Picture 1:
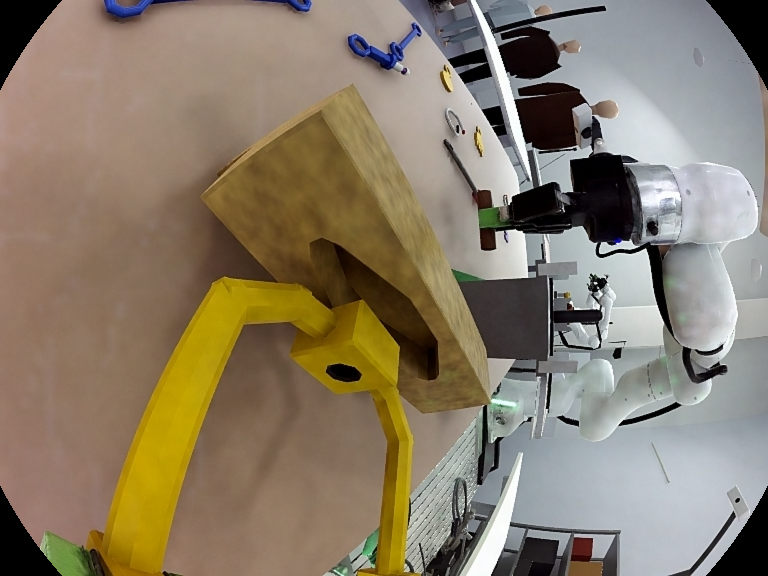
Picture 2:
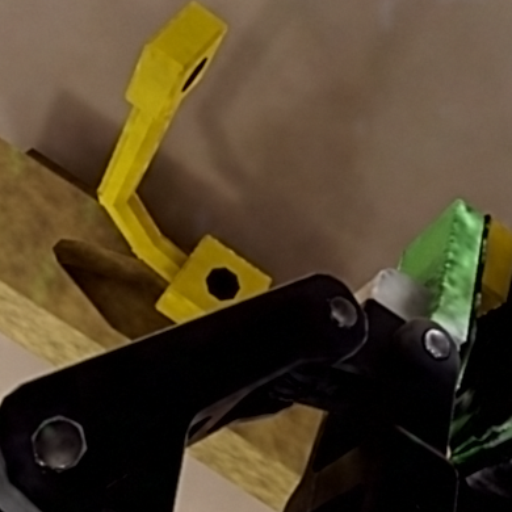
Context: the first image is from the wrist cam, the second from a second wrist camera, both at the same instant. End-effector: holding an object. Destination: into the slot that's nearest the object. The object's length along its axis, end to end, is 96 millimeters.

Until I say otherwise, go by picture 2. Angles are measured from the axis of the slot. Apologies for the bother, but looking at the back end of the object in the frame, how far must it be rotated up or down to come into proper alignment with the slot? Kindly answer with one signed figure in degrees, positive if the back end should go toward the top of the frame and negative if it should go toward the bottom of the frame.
+3°

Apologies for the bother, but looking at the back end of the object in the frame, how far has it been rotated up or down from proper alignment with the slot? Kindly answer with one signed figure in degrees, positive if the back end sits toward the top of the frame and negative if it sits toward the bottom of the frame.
-3°

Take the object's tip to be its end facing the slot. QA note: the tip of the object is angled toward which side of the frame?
Left

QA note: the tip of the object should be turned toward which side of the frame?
Right

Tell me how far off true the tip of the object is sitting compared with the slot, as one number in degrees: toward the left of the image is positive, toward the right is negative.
2°

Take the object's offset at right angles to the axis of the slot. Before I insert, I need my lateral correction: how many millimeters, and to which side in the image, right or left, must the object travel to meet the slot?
11.2 mm, left

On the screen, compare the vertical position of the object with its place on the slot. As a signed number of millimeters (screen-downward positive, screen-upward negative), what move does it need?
+5.6 mm

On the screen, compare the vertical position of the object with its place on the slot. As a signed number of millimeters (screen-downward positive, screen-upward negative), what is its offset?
-5.6 mm

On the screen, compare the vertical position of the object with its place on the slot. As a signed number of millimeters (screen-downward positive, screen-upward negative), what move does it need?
+5.6 mm
